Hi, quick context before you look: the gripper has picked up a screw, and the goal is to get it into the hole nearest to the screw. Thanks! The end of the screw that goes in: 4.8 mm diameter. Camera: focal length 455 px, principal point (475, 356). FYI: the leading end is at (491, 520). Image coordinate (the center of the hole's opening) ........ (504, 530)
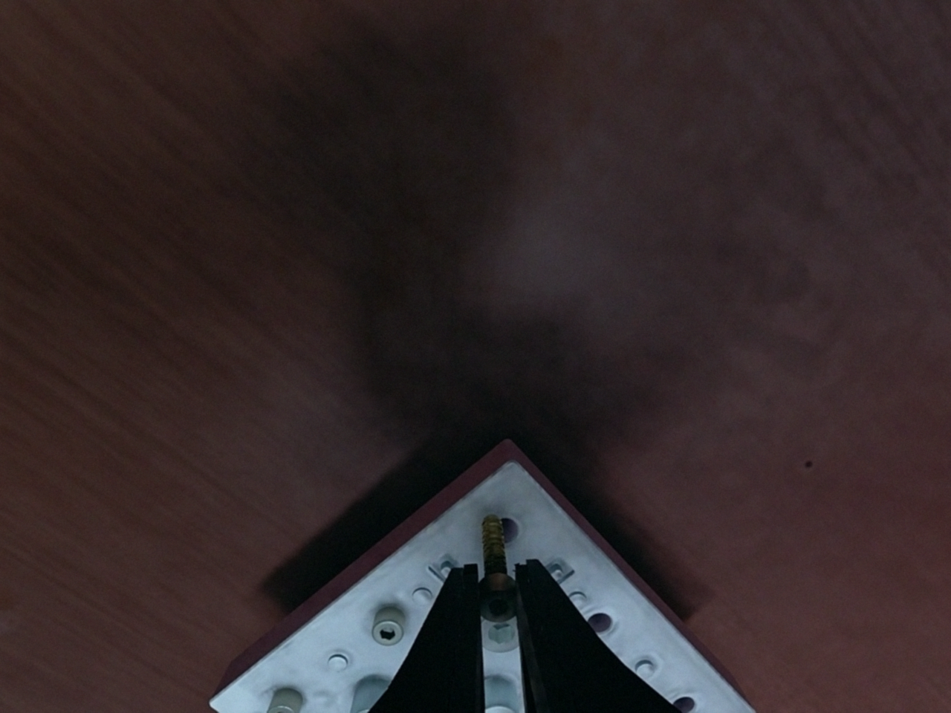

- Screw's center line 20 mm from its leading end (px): (496, 587)
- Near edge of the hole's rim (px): (503, 519)
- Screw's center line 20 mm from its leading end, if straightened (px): (498, 581)
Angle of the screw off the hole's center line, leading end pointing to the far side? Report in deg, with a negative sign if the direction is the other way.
-3.9
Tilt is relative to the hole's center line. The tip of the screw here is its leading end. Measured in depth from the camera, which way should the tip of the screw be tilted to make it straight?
Away from the camera
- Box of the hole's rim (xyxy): [491, 519, 517, 541]
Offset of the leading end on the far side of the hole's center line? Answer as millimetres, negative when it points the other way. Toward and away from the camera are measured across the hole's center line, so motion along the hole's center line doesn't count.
-4.8
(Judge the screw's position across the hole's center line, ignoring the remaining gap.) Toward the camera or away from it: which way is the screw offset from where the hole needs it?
Toward
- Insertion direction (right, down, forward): [-0.03, -0.27, 0.96]
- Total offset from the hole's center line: 5.6 mm
